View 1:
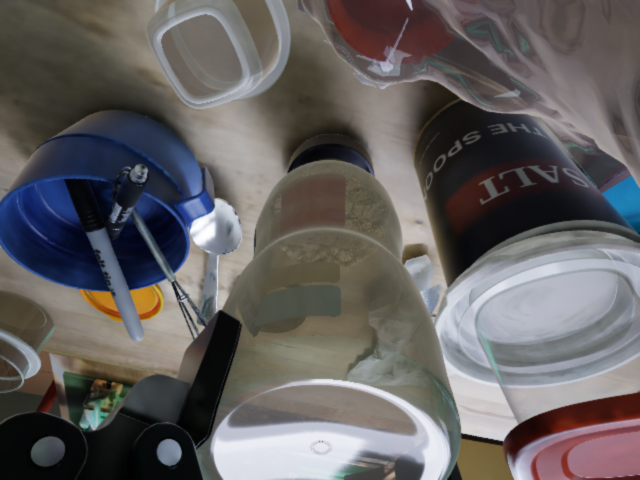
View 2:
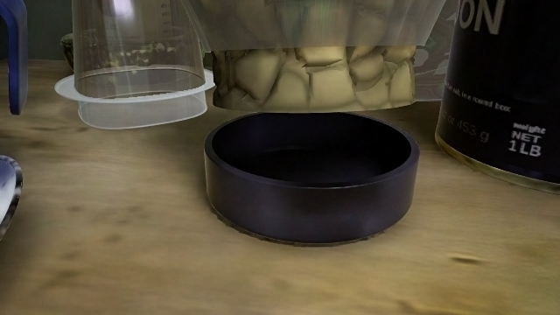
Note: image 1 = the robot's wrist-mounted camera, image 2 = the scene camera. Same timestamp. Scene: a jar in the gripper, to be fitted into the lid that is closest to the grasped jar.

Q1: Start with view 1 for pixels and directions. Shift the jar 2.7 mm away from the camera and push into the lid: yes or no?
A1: No. That move goes the wrong way. Swing the jar's rear end 11 degrees away from the camera, pivoting on its leading end. Move the jar 2.7 mm toward the camera. Then push it straight in.
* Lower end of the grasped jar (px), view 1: [329, 197]
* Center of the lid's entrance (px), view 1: [330, 184]
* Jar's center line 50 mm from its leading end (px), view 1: [329, 230]
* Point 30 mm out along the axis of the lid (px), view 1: [330, 208]
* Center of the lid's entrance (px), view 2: [310, 139]
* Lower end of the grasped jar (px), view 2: [312, 101]
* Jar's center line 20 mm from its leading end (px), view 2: [312, 28]
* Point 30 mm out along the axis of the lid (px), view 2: [314, 38]
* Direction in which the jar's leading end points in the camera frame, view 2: [0.02, 0.97, 0.23]
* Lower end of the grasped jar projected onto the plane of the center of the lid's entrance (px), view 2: [311, 142]
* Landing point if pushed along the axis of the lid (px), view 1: [330, 187]
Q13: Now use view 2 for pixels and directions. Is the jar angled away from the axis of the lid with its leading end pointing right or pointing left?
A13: Right
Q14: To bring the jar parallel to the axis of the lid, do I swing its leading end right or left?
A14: Left
